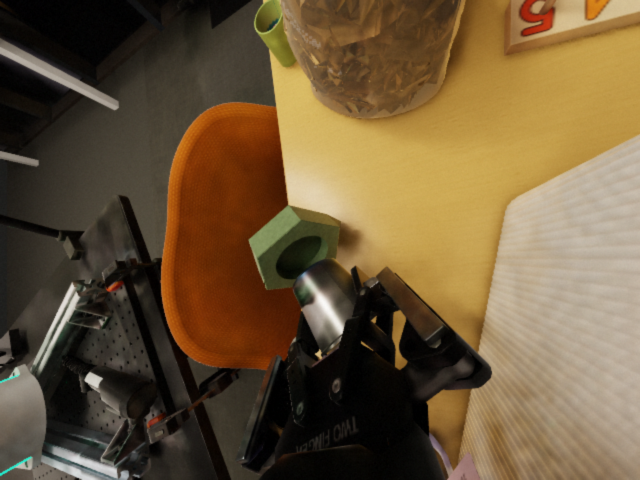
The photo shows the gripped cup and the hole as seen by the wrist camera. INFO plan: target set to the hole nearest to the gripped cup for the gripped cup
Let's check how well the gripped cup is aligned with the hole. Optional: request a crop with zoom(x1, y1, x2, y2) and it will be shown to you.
zoom(260, 210, 380, 330)
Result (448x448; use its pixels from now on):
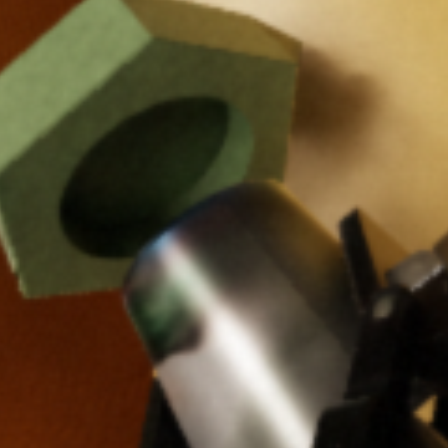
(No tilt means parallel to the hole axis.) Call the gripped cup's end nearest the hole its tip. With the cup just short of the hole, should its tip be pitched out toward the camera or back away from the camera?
Back away from the camera
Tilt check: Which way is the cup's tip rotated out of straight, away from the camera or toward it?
The tip is rotated 10° toward the camera.
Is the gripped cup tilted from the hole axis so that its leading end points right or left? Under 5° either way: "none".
none
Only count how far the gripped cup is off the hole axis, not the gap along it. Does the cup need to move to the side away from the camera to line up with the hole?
No
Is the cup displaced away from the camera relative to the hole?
Yes
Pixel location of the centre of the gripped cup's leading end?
[204, 241]
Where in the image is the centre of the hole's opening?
[162, 182]
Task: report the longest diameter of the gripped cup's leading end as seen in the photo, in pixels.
195
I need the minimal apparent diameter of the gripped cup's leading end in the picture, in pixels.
71
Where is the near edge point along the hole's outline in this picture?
[121, 122]
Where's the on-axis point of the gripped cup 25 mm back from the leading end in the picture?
[256, 316]
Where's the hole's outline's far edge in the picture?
[194, 230]
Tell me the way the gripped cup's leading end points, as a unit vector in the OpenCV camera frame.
[-0.55, -0.68, 0.48]
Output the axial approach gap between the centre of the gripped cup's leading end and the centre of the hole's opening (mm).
10.7
